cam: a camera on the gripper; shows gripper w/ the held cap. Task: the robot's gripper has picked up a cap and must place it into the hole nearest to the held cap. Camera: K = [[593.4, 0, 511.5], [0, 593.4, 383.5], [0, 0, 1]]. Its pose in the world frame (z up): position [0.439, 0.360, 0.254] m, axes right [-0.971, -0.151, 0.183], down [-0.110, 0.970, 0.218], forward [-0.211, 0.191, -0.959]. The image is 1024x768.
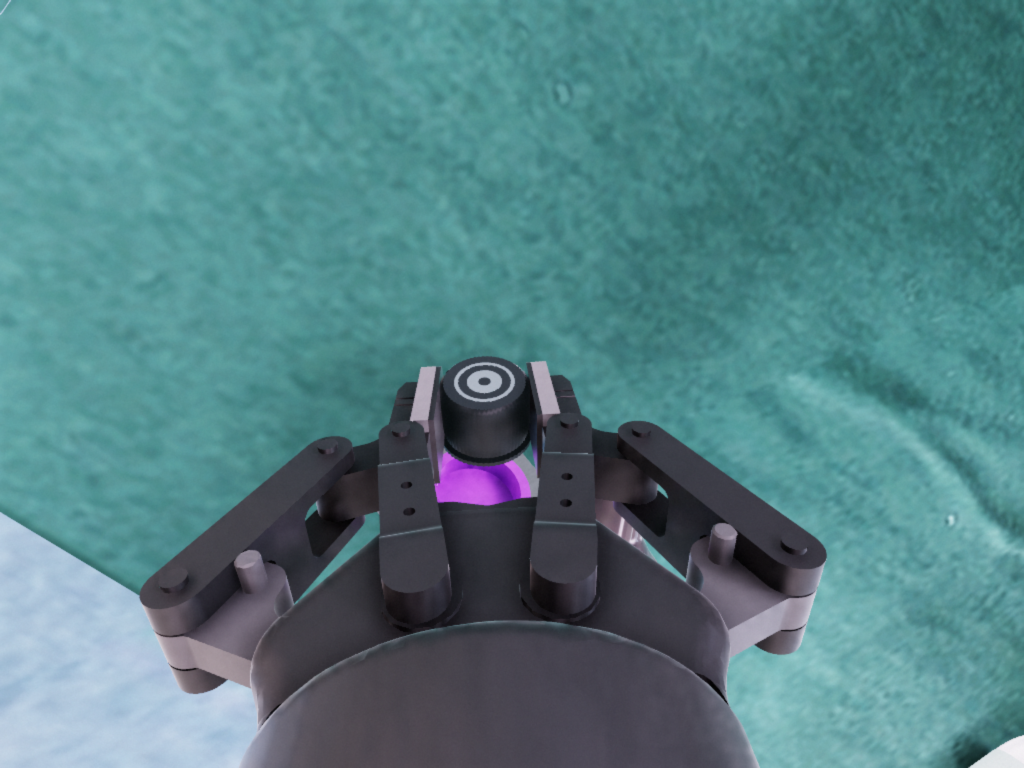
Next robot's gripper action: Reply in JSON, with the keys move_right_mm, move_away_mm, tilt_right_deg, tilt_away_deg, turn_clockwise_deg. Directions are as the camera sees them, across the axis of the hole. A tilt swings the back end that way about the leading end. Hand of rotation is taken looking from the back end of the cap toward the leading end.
{"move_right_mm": 4.1, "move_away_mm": 1.7, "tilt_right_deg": 14, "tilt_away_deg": -3, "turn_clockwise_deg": 0}
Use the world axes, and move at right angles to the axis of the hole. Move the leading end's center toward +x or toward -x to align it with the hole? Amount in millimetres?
-x, 4.4 mm
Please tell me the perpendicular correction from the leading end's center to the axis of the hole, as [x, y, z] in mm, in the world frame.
[-4.4, -0.2, -0.3]
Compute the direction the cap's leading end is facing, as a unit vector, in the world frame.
[-0.22, 0.86, -0.46]
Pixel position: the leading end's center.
(486, 431)
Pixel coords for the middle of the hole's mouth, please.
(479, 488)
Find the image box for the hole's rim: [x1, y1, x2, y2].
[436, 454, 520, 527]
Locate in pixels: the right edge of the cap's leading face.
(532, 438)
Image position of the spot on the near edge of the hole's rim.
(467, 524)
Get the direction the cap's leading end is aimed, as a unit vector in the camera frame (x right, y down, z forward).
[0.00, 0.76, 0.65]
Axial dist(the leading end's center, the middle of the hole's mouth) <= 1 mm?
no
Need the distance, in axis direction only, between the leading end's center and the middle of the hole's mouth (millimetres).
35.5 mm
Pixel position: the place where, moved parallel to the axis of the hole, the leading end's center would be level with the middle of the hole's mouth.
(467, 489)
